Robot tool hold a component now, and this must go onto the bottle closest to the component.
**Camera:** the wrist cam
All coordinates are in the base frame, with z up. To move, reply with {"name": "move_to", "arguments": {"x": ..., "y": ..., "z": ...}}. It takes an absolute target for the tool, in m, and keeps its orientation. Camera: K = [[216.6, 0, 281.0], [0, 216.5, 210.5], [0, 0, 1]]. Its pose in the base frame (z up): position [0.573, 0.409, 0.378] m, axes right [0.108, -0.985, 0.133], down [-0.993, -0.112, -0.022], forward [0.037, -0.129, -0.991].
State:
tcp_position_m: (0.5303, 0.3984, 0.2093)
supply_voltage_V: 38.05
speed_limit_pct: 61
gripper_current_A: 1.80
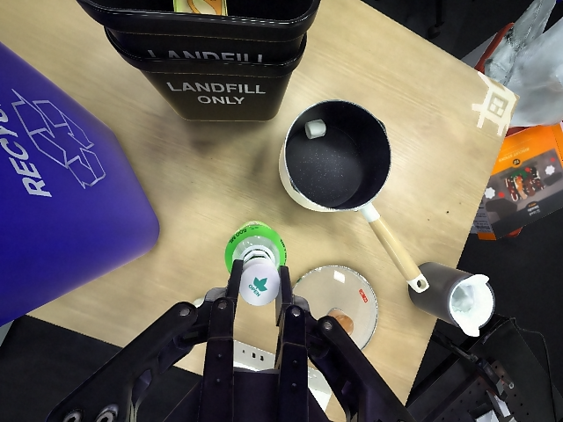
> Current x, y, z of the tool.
(0.5303, 0.3984, 0.2093)
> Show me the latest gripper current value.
1.80 A
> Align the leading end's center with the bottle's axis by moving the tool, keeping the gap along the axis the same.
{"name": "move_to", "arguments": {"x": 0.5358, "y": 0.4000, "z": 0.2093}}
